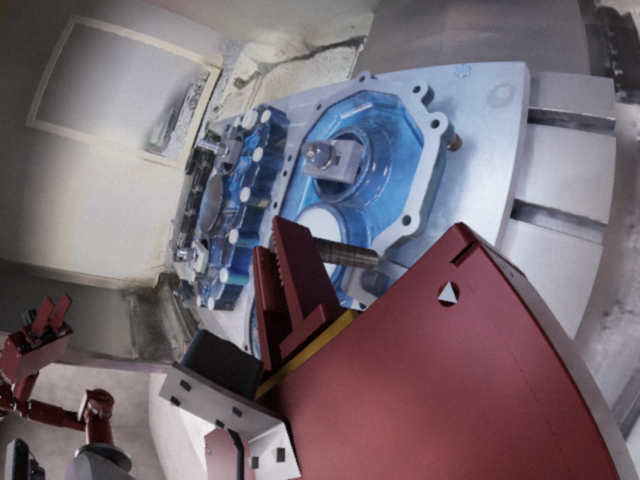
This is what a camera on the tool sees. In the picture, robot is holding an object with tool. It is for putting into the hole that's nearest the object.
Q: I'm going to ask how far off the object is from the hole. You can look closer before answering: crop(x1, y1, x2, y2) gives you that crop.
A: crop(290, 170, 450, 330)
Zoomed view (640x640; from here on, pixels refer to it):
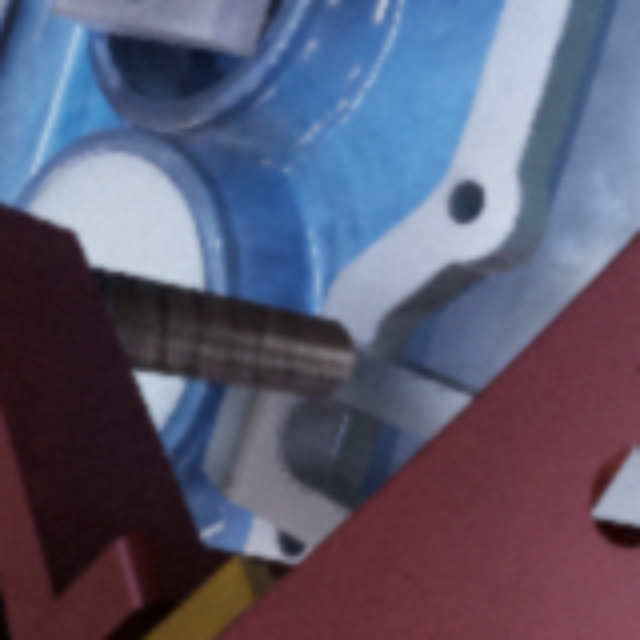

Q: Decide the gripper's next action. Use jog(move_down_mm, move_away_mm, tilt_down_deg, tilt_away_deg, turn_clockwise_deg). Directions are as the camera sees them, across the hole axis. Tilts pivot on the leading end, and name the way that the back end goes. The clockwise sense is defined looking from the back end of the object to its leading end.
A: jog(19.5, -6.2, -1, 1, 0)

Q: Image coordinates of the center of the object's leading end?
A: [322, 357]

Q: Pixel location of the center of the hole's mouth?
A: [372, 469]

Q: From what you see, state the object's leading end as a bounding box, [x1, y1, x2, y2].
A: [291, 318, 354, 397]

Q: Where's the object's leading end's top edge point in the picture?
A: [327, 317]

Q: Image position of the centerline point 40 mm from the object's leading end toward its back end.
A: [171, 330]

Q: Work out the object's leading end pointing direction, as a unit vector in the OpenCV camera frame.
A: [0.74, 0.16, 0.66]

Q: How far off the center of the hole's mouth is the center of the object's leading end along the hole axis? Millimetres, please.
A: 12.6 mm

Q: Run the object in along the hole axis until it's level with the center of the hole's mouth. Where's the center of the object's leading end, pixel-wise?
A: [361, 365]

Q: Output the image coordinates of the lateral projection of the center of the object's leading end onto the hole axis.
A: [332, 466]

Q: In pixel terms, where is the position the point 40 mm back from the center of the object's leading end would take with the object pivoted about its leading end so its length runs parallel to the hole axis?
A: [170, 327]

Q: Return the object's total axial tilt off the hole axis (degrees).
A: 1°
